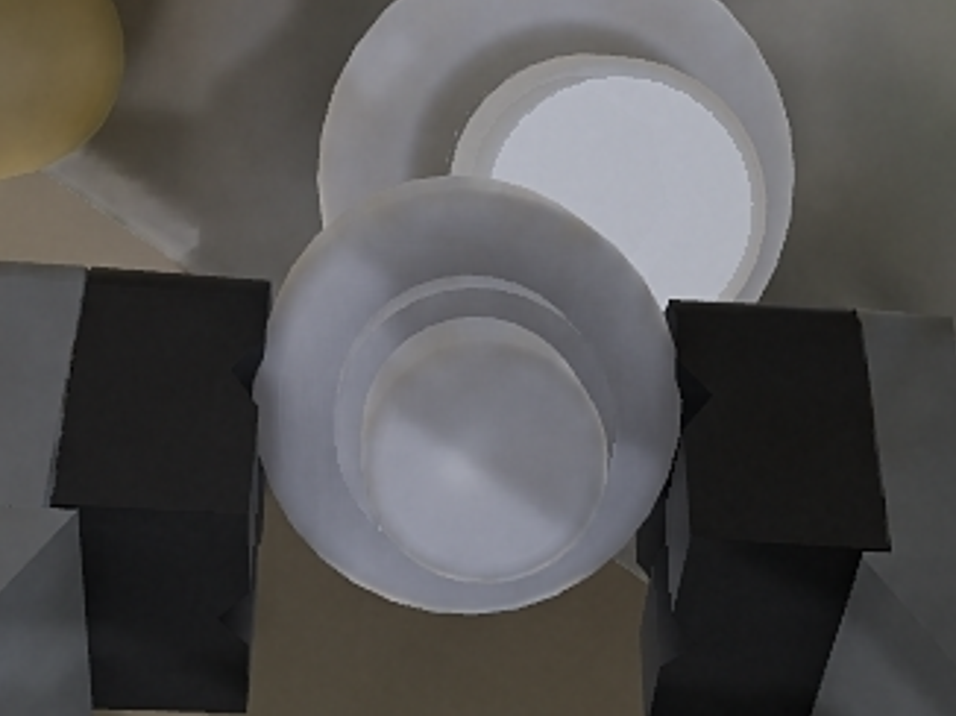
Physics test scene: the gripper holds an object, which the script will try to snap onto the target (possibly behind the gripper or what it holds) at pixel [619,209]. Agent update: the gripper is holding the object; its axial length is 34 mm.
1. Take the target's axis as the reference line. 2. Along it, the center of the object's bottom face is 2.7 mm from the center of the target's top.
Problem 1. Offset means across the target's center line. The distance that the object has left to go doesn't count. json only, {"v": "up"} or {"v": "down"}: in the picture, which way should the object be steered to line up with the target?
{"v": "up"}

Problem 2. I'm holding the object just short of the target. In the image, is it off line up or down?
down

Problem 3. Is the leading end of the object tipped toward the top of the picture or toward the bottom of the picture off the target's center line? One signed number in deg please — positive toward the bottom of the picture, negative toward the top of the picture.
0

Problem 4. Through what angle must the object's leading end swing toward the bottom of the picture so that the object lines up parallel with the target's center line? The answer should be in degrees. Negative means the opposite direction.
0

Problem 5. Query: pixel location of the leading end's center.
(456, 368)

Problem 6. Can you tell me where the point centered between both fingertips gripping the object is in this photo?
(461, 343)

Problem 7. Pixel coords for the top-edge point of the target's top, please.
(620, 65)

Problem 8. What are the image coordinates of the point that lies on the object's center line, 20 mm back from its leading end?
(472, 418)

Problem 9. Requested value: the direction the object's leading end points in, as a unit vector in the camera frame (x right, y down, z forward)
[0.01, -0.07, 1.00]

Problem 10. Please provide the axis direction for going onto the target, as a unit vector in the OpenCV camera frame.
[0.01, -0.06, 1.00]

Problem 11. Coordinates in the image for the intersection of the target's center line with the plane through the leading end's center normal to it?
(624, 212)

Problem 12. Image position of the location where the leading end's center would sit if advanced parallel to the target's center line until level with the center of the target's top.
(455, 362)
